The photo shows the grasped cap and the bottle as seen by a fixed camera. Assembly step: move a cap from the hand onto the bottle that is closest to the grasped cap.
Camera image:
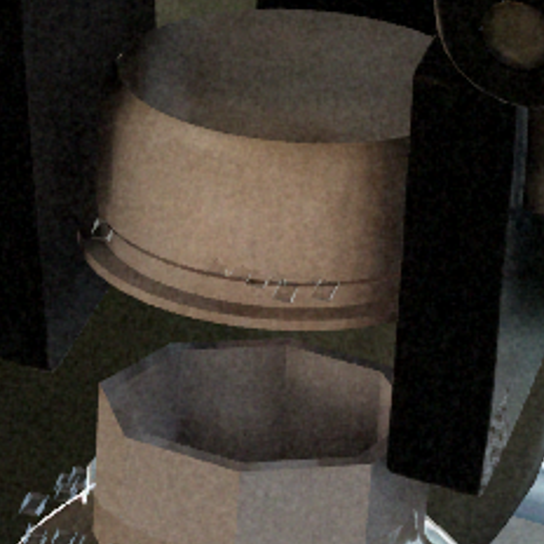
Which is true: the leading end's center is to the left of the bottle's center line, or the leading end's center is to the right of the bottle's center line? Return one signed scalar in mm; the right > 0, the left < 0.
0.5
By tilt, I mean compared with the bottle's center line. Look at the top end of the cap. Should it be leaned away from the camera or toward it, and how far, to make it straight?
Away from the camera, 5 degrees
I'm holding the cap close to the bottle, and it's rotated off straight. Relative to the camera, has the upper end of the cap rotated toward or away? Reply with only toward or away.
toward
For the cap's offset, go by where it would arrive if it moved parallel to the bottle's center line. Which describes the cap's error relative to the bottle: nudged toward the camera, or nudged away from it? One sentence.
It's nudged away from the camera.
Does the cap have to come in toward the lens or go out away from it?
in
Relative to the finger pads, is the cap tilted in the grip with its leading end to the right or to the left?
right
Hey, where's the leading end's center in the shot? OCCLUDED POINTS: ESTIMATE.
(283, 243)
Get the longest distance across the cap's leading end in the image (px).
408 px
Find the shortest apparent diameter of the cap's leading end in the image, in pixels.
171 px
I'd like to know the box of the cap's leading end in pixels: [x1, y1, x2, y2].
[78, 163, 486, 334]
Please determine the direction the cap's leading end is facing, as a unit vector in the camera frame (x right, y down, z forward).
[-0.08, 0.92, 0.38]
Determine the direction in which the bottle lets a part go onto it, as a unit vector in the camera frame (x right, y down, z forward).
[-0.08, 0.95, 0.30]
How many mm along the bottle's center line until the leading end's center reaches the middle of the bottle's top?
10.6 mm
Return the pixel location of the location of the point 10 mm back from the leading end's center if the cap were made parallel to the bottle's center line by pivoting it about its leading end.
(291, 116)
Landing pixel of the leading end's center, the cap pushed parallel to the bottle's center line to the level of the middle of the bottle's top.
(274, 374)
